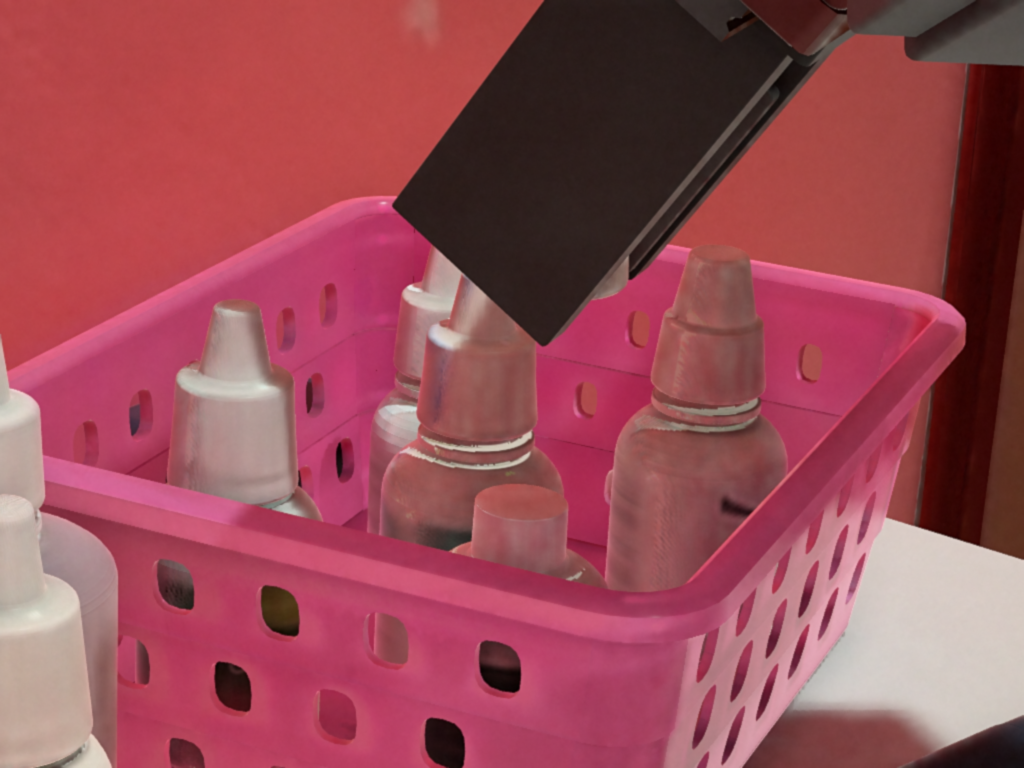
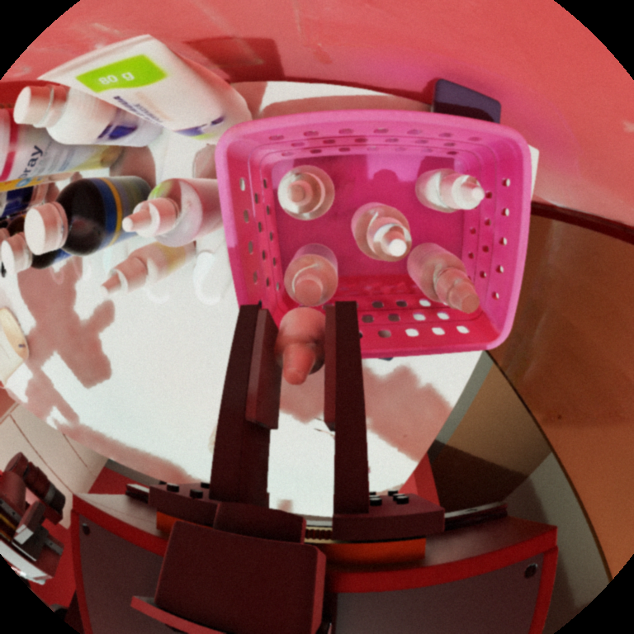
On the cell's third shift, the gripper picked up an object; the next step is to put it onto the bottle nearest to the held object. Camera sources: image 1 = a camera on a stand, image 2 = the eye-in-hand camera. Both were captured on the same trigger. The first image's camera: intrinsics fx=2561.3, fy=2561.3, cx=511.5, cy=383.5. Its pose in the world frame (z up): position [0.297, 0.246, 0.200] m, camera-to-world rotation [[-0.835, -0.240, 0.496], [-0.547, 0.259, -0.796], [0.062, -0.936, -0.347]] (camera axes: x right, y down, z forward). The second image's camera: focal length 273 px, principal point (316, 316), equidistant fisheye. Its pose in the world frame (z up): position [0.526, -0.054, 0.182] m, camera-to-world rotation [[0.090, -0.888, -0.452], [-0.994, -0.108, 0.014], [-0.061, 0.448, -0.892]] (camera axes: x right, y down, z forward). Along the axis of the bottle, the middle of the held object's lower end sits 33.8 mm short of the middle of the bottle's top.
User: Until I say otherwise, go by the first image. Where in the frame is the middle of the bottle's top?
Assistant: (521, 501)
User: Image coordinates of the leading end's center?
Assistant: (557, 278)
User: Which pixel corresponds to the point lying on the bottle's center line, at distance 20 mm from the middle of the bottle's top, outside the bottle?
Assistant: (530, 371)
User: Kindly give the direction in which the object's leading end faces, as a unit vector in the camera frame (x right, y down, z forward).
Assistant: [-0.07, 0.93, 0.37]
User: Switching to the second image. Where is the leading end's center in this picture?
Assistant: (305, 329)
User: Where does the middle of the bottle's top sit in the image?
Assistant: (307, 292)
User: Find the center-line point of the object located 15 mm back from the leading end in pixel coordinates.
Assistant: (300, 351)
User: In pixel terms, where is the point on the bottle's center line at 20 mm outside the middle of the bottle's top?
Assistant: (303, 309)
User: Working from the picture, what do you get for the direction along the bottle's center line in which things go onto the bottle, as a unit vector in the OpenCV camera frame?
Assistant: [0.06, -0.45, 0.89]
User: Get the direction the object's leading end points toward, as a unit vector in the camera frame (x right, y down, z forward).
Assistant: [0.08, -0.46, 0.88]
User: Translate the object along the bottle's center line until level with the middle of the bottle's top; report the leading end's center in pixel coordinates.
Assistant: (312, 296)
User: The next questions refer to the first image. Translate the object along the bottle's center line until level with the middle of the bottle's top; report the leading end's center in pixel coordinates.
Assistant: (541, 500)
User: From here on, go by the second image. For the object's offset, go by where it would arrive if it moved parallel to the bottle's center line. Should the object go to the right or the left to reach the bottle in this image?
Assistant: The left
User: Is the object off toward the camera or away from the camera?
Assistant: away from the camera
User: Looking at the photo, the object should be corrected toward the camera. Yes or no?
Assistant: Yes
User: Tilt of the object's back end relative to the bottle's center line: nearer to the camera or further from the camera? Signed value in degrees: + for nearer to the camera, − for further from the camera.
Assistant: -1.2
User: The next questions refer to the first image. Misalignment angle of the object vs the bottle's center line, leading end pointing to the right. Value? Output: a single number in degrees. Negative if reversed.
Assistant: -0.6
